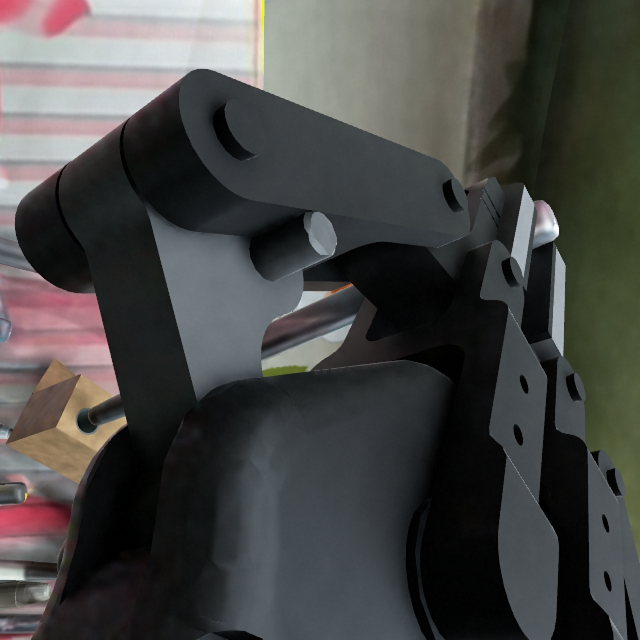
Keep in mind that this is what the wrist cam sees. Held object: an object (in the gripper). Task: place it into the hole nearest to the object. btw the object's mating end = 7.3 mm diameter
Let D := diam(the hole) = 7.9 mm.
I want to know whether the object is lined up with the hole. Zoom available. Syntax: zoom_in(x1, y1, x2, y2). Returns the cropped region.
zoom_in(30, 370, 130, 470)
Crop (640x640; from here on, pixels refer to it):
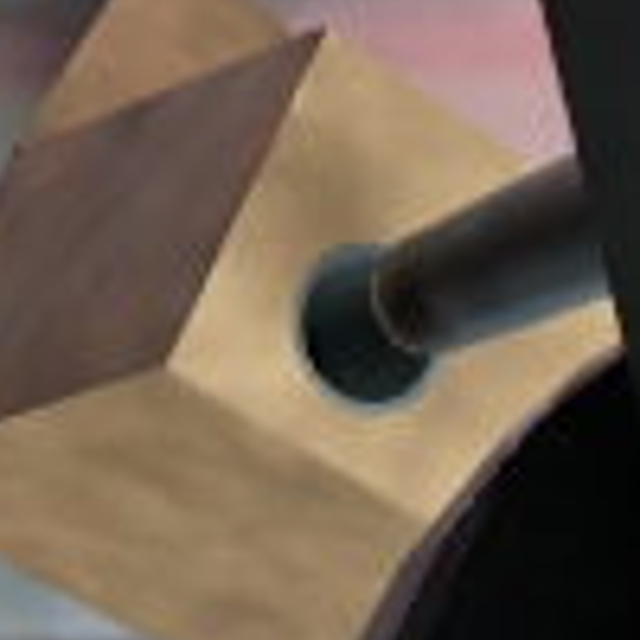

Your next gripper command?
Swing the object's tail end 3 degrees down in the image and 6 degrees closer to the camera, pivoting on its leading end. Move the object 0.5 mm down in the image and 0.9 mm farther from the camera. Then push it straight in.

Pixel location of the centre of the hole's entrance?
(369, 327)

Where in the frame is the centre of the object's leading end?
(414, 302)

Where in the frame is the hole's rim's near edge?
(305, 349)

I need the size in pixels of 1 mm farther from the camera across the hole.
16.7

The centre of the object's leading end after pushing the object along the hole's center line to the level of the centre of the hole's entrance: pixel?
(352, 323)

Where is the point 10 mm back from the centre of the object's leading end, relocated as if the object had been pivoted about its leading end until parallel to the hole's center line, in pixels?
(530, 263)
